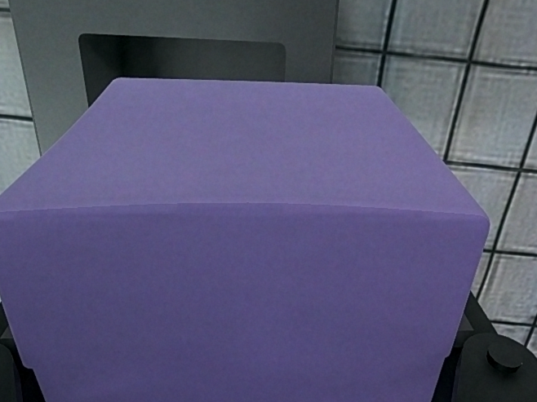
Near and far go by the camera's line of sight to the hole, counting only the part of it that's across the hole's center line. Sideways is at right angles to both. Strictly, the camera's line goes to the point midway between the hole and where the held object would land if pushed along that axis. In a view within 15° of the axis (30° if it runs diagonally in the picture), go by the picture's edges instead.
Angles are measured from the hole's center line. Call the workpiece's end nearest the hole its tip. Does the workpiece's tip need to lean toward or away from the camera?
It needs to lean away from the camera.

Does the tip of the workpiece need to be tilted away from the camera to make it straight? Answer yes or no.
yes

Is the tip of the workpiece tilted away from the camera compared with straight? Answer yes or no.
no

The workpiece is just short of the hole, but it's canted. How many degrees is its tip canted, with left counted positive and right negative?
+8°

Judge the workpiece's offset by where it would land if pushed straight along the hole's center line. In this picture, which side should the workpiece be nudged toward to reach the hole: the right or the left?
It should be nudged toward the left.

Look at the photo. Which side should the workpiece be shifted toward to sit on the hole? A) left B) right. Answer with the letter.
A
